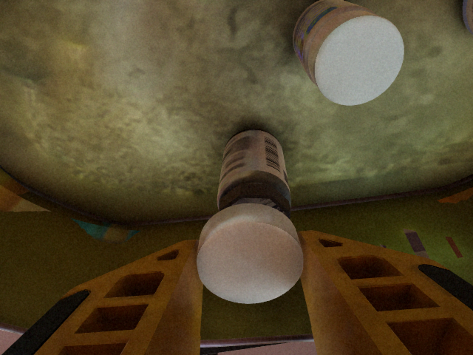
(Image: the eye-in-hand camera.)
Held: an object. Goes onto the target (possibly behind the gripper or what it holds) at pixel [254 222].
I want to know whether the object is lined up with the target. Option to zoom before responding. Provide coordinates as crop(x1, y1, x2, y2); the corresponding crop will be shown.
crop(160, 170, 300, 310)
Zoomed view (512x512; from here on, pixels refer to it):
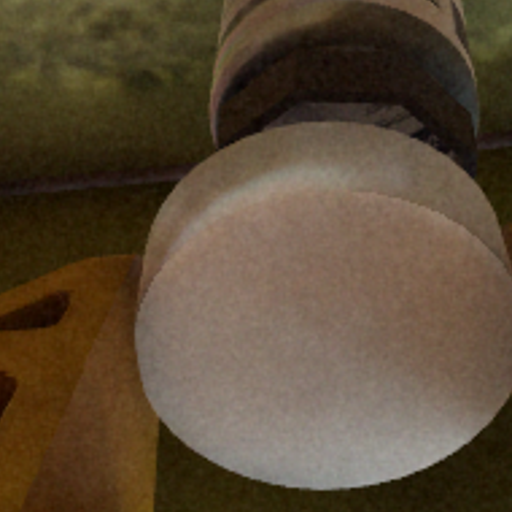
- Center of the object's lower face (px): x=324, y=271
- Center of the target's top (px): x=344, y=191
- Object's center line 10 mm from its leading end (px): x=329, y=350
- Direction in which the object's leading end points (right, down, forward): [-0.01, -0.46, 0.89]
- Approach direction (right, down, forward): [0.04, -0.57, 0.82]
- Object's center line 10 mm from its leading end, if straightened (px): x=323, y=361
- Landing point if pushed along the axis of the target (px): x=324, y=185

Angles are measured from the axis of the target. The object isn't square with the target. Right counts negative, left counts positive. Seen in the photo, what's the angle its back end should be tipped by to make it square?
3.1°

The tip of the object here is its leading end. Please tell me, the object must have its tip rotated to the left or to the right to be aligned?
To the right.

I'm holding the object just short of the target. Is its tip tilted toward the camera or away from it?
Away from the camera.

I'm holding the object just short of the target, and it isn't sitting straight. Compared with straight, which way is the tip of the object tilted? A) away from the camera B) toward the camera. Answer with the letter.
A
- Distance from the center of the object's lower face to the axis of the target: 2.1 mm
